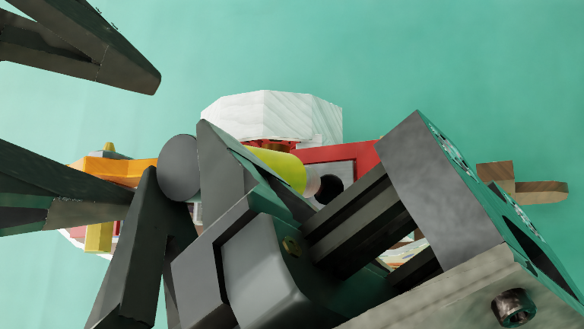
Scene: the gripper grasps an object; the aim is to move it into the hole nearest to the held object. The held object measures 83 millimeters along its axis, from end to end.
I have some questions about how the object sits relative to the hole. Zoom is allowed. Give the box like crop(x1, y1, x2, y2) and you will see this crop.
crop(270, 130, 370, 230)
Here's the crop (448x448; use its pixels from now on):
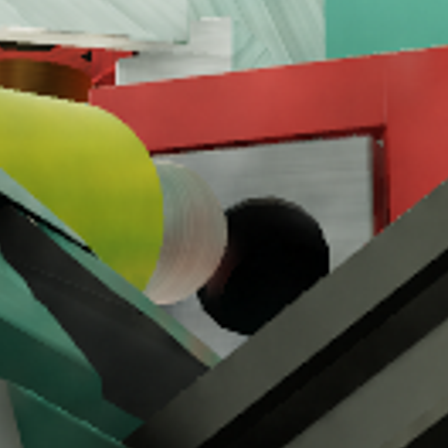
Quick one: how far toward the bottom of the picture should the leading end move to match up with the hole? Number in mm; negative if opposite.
1
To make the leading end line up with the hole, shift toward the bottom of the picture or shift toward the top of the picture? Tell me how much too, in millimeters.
1 mm down
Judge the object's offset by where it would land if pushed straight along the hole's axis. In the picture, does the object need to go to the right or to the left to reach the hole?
It needs to go to the right.
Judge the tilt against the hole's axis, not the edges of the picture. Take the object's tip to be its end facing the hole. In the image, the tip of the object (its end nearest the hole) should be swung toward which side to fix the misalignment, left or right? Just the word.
left
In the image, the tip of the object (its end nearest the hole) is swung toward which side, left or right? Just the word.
right
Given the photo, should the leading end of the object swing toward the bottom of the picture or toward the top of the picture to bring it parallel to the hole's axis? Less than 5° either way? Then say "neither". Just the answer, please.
down
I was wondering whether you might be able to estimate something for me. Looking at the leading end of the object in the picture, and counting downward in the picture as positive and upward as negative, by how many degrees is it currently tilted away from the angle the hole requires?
-9.7°
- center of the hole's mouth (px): (260, 266)
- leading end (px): (176, 234)
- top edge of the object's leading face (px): (170, 171)
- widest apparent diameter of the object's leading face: 128 px
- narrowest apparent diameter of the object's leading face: 109 px
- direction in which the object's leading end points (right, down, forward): [0.53, 0.08, 0.85]
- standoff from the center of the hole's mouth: 10 mm
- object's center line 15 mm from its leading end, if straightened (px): (120, 195)
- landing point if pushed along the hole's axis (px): (210, 257)
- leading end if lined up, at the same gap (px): (228, 242)
